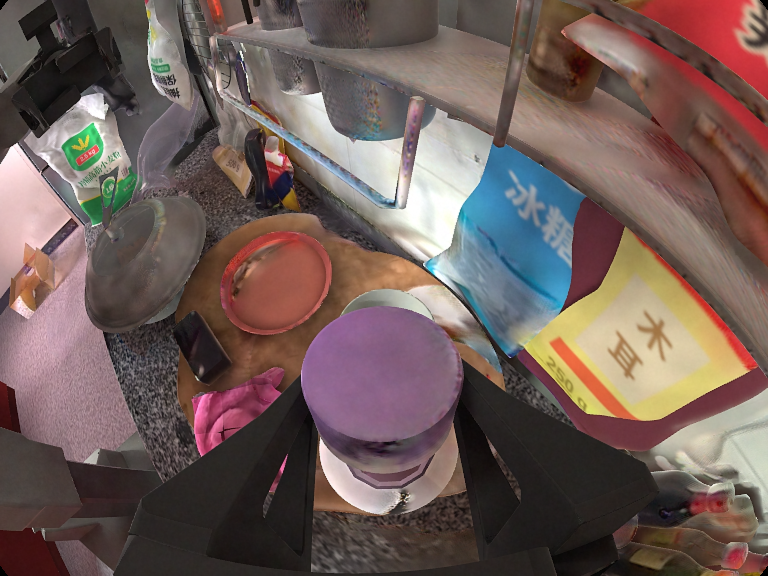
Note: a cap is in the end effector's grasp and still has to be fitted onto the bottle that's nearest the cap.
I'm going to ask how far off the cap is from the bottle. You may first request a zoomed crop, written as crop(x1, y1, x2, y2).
crop(260, 320, 480, 540)
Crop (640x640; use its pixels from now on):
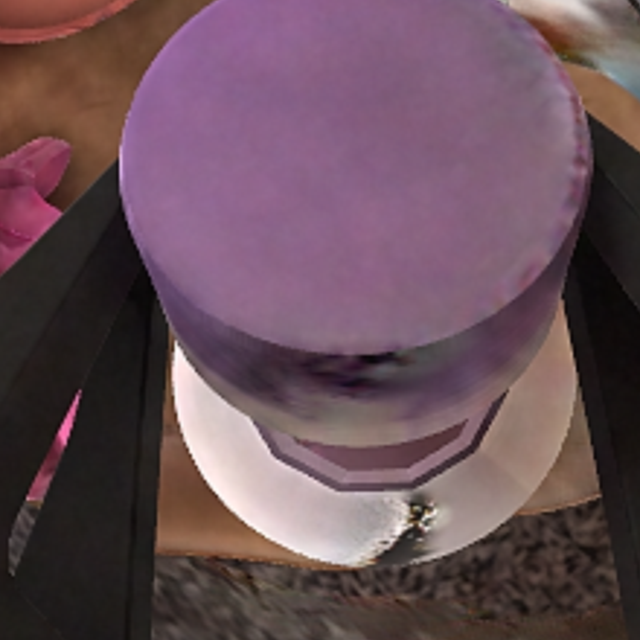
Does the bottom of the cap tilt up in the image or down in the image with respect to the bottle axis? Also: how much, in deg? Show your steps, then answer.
Bottom at (360, 251)
20 mm back along its center line: (355, 170)
If it were straight, that would be at (354, 222)
The difference has a component of 53.7 px up in the image
At about 9.55 px/mm, that's 53.7 / 9.55 = 5.6 mm
Its upper end leans asin(5.6 / 20) = 16° that way, so its bottom points down in the image
Final answer: 16° down
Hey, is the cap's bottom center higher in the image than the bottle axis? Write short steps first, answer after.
Bottom at (360, 251), bottle at (372, 360)
Gap along the axis ≈ 34.7 mm
Pushed straight on, it lands at (366, 284)
Its miss has a component of 76.1 px up in the image
Scale that way ≈ 6.32 px/mm
Offset = 76.1 / 6.32 = 12.0 mm
Final answer: Yes
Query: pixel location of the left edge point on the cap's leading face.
(159, 247)
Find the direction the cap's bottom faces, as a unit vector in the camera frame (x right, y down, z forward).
[0.02, 0.72, 0.70]
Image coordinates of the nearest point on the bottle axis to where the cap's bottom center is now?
(367, 350)
